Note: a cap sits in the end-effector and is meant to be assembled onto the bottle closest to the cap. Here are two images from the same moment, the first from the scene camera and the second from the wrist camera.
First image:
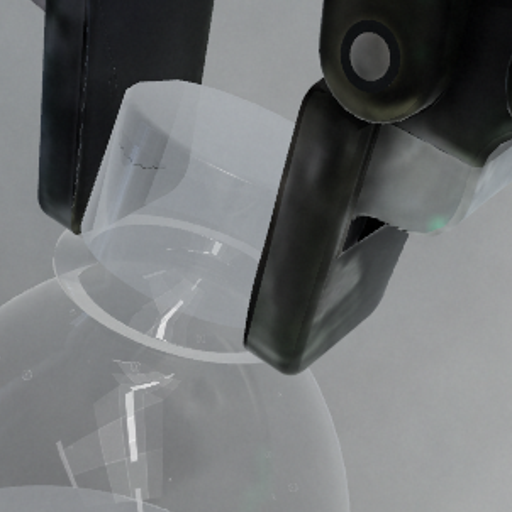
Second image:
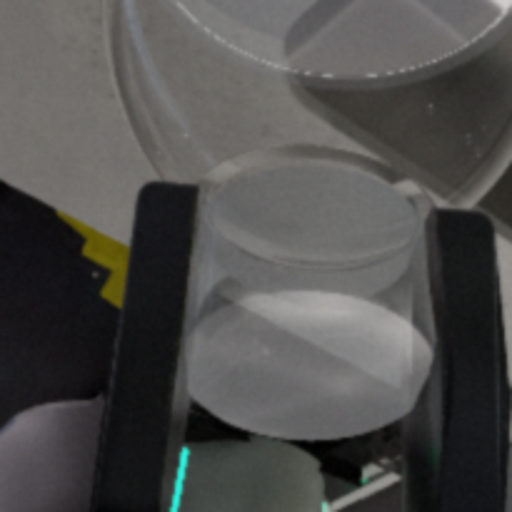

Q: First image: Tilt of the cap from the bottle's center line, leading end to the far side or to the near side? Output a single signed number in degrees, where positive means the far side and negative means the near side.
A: -3

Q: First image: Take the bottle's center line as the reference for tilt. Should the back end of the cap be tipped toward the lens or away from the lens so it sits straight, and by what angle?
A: Toward the lens, 3°

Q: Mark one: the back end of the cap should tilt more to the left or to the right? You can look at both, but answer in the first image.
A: left

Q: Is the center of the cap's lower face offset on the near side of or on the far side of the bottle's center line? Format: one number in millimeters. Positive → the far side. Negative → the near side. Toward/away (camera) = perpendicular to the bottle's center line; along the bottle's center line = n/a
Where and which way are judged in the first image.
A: 1

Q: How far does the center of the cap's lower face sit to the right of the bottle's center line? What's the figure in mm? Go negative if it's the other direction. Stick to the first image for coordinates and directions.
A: 0
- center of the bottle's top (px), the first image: (191, 275)
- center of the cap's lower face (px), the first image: (198, 263)
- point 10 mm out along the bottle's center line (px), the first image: (211, 204)
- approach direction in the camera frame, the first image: [-0.34, 0.79, 0.51]
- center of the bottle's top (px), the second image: (309, 245)
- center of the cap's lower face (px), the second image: (310, 252)
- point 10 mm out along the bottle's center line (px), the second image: (303, 312)
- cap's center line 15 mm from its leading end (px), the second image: (307, 351)
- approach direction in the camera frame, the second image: [0.07, -0.74, 0.67]
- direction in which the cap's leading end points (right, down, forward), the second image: [0.01, -0.69, 0.72]
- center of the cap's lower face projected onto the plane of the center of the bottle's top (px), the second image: (311, 241)
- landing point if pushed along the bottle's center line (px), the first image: (195, 274)

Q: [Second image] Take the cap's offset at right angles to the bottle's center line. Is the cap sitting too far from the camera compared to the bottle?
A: No

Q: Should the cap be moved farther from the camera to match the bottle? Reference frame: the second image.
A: Yes

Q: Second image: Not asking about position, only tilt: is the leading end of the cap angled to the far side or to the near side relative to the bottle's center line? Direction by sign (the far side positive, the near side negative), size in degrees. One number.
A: 5

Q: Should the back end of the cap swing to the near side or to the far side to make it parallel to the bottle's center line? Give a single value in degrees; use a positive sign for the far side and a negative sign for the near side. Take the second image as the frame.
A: 5

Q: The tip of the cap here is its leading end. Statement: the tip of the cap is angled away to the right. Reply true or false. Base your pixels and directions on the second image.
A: false
